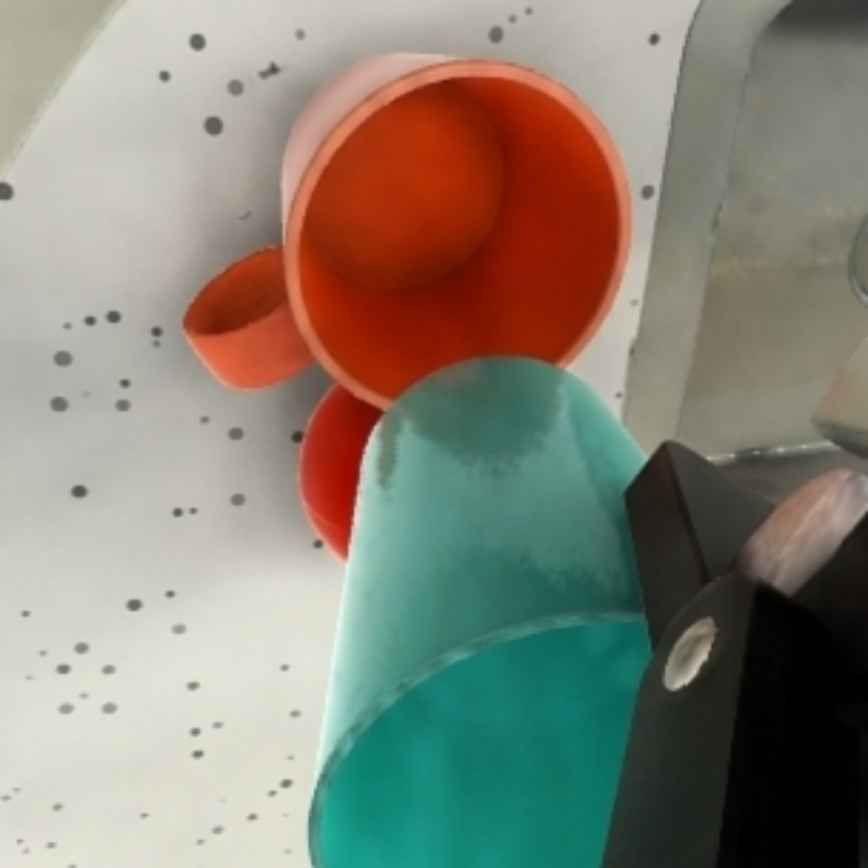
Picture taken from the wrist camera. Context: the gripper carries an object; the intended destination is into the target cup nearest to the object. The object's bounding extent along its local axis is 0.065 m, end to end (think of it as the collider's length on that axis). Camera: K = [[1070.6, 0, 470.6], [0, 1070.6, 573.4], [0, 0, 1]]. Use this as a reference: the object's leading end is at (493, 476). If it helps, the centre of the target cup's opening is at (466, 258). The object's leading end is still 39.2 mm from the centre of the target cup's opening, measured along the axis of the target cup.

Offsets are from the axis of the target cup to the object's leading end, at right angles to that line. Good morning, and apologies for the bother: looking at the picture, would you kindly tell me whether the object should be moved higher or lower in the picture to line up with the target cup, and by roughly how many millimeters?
Higher, by 16.0 mm
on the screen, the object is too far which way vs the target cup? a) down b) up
a
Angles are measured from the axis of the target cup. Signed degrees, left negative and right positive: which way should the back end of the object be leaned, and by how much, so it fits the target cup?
+12°
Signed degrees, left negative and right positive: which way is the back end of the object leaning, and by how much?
-12°
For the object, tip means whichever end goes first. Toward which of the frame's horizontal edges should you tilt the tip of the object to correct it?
Toward the top edge
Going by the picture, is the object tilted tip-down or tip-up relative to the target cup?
tip-down
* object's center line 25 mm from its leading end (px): (518, 577)
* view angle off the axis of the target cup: 27°
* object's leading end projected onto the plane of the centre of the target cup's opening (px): (416, 357)
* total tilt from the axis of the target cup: 12°
